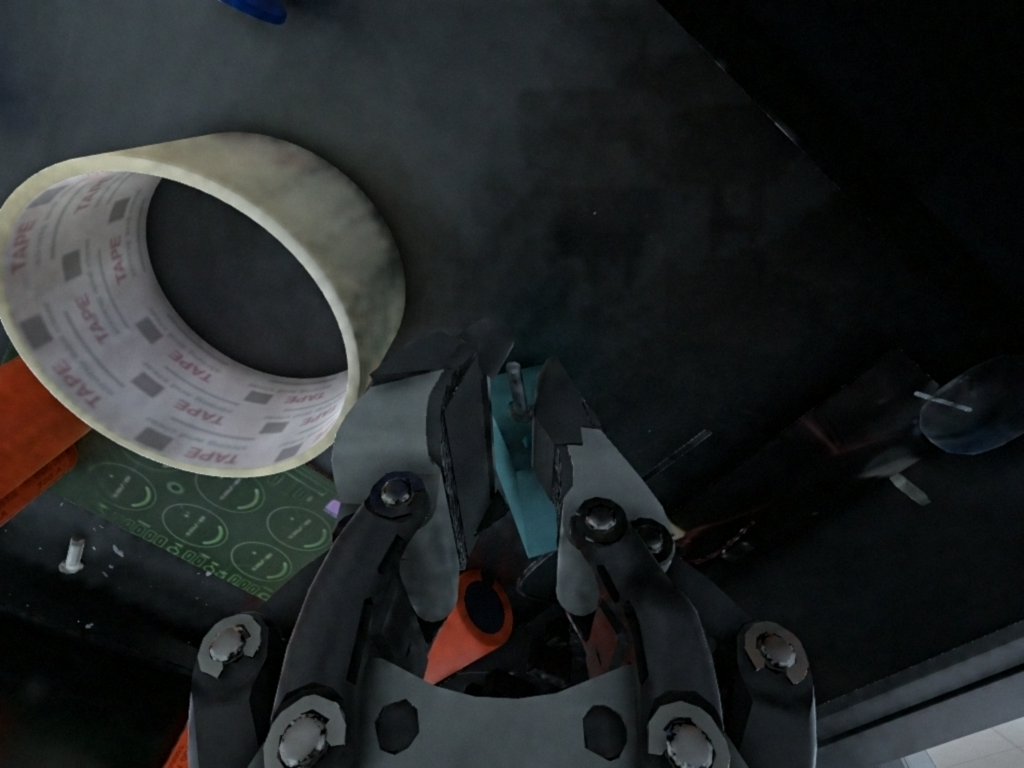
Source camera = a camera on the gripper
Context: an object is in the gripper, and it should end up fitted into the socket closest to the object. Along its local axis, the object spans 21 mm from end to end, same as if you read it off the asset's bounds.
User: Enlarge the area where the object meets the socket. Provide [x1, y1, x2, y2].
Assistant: [450, 300, 630, 480]
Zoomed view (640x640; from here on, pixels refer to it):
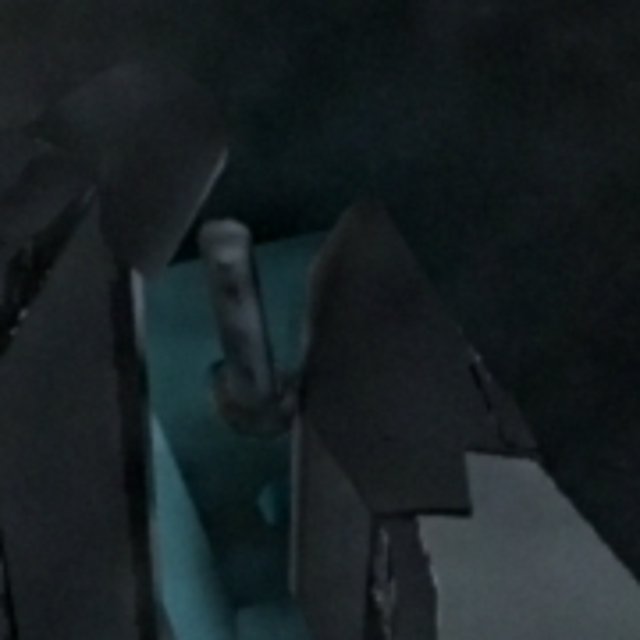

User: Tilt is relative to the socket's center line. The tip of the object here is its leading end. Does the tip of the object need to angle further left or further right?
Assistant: Further left

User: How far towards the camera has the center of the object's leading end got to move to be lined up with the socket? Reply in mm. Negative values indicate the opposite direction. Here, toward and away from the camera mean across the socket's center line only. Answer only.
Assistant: 5

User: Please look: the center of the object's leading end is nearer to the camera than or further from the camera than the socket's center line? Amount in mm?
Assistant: further, 5 mm

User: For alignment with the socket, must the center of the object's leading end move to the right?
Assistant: yes

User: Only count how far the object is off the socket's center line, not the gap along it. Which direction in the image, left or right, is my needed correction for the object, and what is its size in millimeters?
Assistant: Right, 4 mm

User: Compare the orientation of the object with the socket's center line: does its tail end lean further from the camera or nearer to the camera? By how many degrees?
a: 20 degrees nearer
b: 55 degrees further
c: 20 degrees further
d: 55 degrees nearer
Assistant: a

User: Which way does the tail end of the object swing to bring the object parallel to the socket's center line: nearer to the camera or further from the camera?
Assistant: further

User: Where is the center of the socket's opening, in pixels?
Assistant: (315,503)

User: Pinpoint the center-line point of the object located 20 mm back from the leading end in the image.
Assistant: (225,246)

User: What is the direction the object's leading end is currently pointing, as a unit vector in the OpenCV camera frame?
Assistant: [0.13, 0.61, 0.78]

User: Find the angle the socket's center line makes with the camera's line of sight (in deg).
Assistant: 51 degrees

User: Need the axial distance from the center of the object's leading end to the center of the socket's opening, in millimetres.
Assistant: 7 mm

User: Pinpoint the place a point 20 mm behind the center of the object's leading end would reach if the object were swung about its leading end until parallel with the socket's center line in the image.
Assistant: (231,185)

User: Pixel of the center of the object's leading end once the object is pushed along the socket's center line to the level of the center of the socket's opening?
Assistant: (266,473)

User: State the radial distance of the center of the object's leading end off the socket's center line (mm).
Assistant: 6 mm
